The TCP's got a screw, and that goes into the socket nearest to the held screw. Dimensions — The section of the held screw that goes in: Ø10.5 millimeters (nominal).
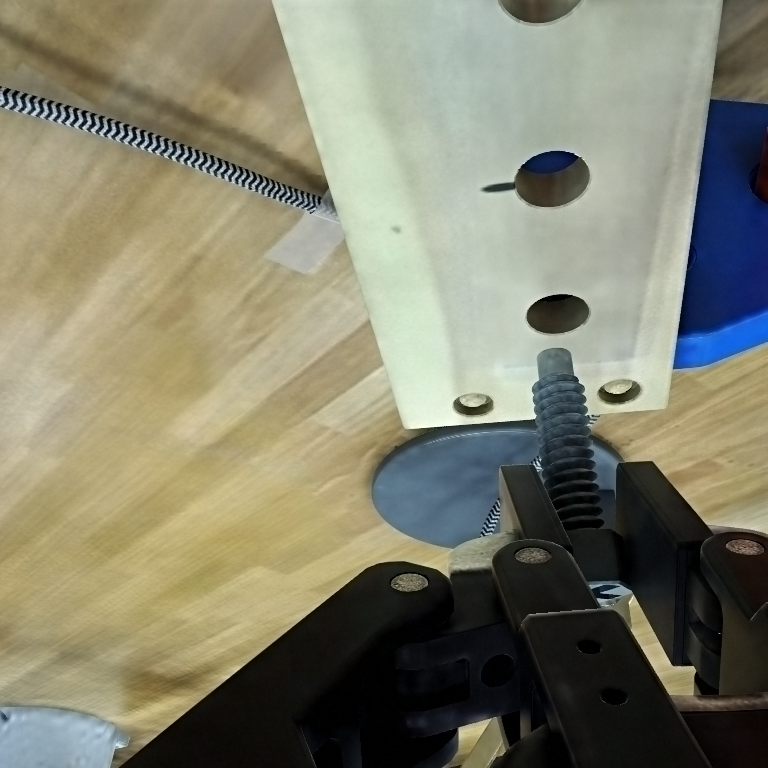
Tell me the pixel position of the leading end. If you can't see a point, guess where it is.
(553, 354)

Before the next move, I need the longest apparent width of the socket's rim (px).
63

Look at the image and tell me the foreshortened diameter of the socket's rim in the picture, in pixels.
39

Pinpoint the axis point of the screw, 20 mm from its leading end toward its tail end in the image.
(564, 440)

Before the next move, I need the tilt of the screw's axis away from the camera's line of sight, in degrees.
63.3

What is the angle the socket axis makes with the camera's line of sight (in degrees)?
50.6

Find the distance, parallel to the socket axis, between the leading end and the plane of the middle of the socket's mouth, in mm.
13 mm

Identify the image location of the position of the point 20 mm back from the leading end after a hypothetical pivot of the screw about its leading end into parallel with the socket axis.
(562, 432)

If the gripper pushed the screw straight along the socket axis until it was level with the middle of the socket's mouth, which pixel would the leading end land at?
(548, 307)

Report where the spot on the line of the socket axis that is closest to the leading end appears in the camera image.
(563, 362)

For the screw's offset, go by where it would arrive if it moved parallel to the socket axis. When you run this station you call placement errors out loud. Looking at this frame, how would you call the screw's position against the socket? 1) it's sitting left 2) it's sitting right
1

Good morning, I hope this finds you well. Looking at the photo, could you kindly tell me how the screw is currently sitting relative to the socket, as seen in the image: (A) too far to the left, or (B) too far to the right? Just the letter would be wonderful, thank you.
A

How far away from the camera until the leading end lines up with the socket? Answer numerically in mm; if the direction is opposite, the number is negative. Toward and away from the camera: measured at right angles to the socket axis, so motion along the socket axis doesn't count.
3

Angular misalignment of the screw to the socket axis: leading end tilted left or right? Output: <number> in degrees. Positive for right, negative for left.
-0.9

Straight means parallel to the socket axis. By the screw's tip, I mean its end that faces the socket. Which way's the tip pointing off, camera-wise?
Toward the camera.

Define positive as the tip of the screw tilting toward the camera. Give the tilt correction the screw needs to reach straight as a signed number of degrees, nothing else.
-10.2
